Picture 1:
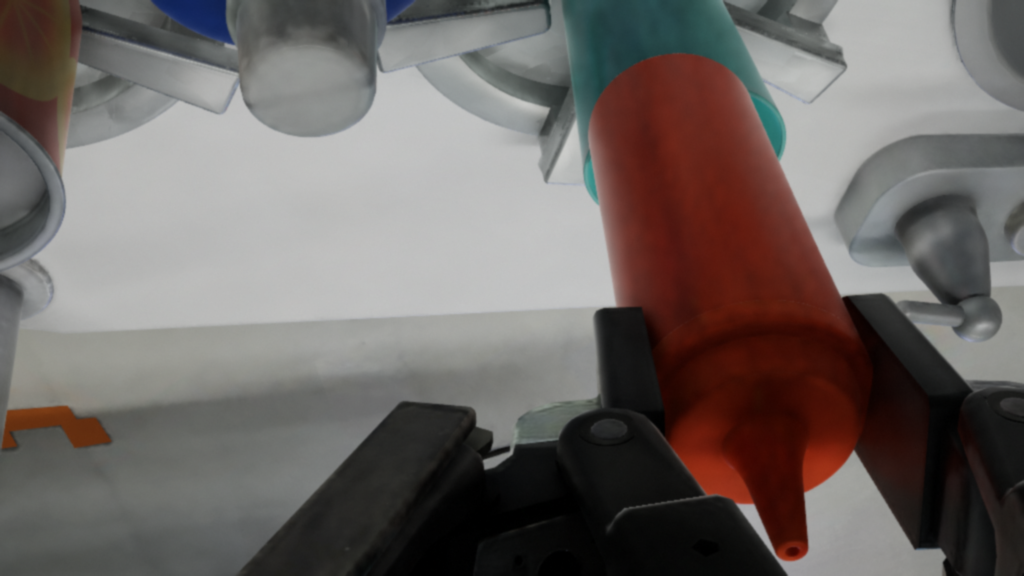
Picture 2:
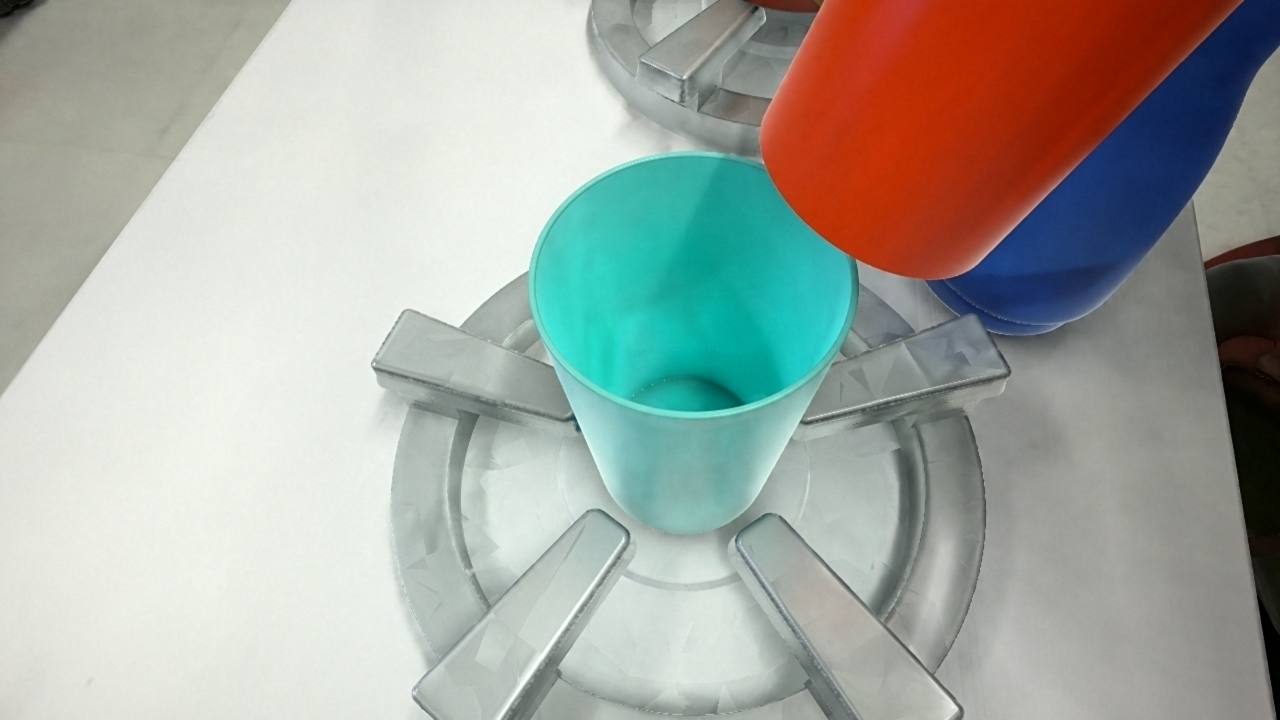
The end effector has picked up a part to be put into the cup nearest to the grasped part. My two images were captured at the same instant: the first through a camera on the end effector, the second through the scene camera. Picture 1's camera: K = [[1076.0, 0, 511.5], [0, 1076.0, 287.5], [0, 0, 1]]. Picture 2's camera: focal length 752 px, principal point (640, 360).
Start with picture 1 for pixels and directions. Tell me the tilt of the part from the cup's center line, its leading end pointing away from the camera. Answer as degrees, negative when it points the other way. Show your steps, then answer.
If it were straight, the part would be seen about 49° from end-on
It's seen about 30° from end-on
Its rear end leans 49 - 30 = 19° closer to the camera, so its leading end points farther from the camera
=> 19
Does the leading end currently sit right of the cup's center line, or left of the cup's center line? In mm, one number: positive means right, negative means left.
-0.9
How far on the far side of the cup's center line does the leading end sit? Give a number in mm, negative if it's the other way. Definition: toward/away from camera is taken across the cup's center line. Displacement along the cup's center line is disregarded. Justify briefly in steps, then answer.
Picture 1: leading end at (671, 129), cup at (684, 160)
Picture 2: leading end at (876, 178), cup at (691, 269)
Let g be the gap along the axis, d the offset away from picture 1's camera, and s the offset to the right in picture 1
s ≈ -0.9 mm
In picture 1 it looks -6.9 mm out along the axis: 0.77 g + 0.63 d = -6.9
In picture 2 it looks 24.1 mm across the axis (right is positive): -0.97 d + 0.26 s = 24.1
Solving: g = 11.6 mm, d = -25.1 mm
=> -25.1
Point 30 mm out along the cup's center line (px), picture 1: (715, 262)
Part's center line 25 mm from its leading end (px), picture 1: (690, 192)
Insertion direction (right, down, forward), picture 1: [-0.13, -0.81, 0.57]
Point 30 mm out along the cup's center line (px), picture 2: (698, 105)
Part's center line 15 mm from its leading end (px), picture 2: (945, 86)
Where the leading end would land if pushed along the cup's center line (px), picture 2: (857, 234)
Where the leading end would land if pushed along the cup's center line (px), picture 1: (659, 90)
